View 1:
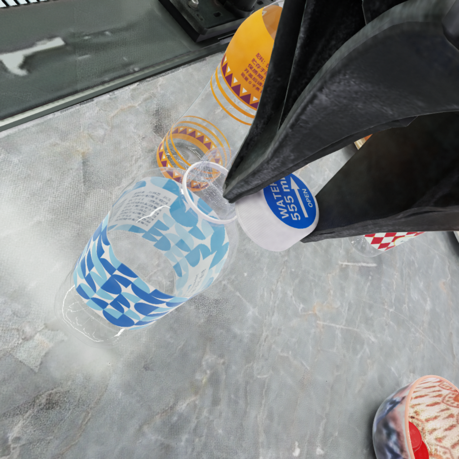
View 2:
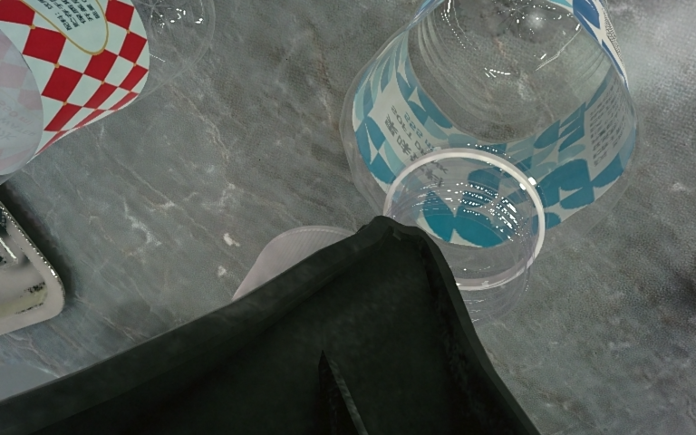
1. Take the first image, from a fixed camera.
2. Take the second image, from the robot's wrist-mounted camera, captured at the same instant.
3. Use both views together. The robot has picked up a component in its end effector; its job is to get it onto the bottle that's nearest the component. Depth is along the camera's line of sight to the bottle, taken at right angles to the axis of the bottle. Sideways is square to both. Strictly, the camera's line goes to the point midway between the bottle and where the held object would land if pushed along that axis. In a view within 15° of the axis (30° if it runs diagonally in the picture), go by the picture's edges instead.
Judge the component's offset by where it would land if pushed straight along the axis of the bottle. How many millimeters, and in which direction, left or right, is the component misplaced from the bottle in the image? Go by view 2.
17 mm, left
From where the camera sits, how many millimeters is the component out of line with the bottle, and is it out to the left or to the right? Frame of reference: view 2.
17 mm, to the left
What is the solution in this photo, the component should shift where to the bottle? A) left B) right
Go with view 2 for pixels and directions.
B
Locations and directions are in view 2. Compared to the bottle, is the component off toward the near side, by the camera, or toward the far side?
Toward the far side, 14 mm.
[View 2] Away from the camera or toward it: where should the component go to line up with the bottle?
Toward it
